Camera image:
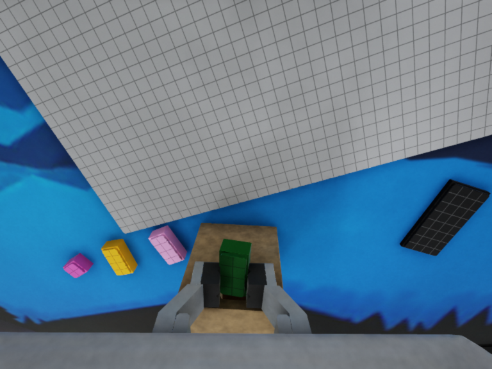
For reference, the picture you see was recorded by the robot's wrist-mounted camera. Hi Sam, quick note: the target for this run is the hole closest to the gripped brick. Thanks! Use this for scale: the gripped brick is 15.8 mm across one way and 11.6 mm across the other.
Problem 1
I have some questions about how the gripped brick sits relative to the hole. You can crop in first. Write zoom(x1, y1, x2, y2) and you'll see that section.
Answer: zoom(170, 230, 280, 340)
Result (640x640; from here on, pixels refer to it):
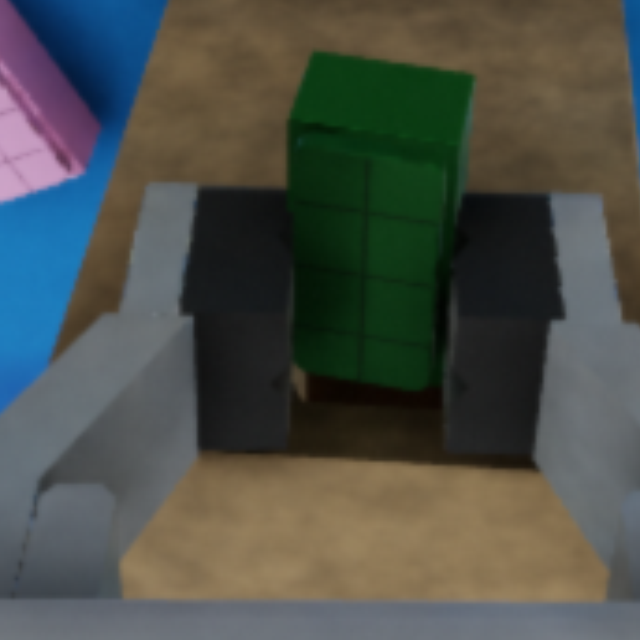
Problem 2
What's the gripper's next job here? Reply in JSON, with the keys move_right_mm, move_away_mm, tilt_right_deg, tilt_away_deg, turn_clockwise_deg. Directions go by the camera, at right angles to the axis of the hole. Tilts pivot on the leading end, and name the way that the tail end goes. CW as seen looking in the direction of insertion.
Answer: {"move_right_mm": 1.7, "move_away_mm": 2.6, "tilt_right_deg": -1, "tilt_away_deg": 0, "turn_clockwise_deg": -7}
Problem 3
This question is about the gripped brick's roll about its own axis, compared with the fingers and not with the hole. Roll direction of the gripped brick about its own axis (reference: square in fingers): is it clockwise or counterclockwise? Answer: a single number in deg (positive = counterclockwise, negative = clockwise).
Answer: -11
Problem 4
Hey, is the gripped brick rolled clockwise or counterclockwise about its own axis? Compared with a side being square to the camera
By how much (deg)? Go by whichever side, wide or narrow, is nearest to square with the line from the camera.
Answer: Clockwise, 10°
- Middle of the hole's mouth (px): [387, 344]
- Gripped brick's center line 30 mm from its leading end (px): [380, 117]
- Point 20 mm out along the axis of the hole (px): [391, 202]
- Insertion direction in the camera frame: [-0.04, 0.88, 0.47]
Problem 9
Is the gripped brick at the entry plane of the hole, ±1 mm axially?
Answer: No
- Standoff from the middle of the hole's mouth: 3.2 mm
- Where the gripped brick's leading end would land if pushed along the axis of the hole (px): [370, 365]
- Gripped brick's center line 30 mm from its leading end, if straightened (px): [375, 117]
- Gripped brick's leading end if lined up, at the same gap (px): [388, 322]
